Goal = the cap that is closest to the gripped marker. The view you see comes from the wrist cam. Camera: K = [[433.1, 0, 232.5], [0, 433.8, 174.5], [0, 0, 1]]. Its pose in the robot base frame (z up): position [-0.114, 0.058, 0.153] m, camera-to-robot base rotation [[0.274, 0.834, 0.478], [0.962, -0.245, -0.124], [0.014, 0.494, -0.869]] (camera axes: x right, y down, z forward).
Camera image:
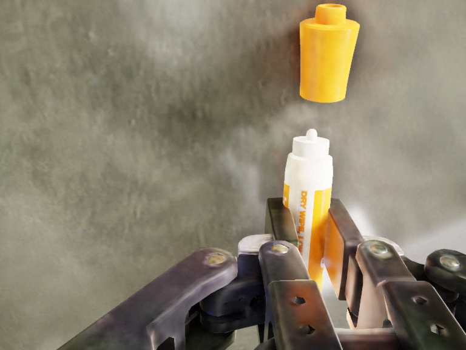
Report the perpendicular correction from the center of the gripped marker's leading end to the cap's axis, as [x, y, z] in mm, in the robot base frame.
[0.8, 2.8, -2.8]
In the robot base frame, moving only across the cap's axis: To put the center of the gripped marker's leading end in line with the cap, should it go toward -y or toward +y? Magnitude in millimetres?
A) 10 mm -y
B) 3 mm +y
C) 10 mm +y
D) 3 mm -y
B
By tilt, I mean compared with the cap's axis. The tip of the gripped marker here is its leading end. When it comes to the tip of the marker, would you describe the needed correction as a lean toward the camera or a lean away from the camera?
Toward
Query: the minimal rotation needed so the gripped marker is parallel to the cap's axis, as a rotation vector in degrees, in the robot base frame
[4, 13, 2]
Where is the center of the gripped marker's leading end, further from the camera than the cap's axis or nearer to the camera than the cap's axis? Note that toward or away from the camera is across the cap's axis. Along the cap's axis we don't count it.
Nearer
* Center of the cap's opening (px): [322, 94]
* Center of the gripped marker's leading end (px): [312, 128]
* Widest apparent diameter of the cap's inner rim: 41 px
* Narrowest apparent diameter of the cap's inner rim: 13 px
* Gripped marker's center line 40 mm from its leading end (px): [303, 233]
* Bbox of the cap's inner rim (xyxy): [301, 88, 342, 101]
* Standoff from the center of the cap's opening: 11 mm
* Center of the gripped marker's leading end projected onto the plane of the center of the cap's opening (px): [315, 97]
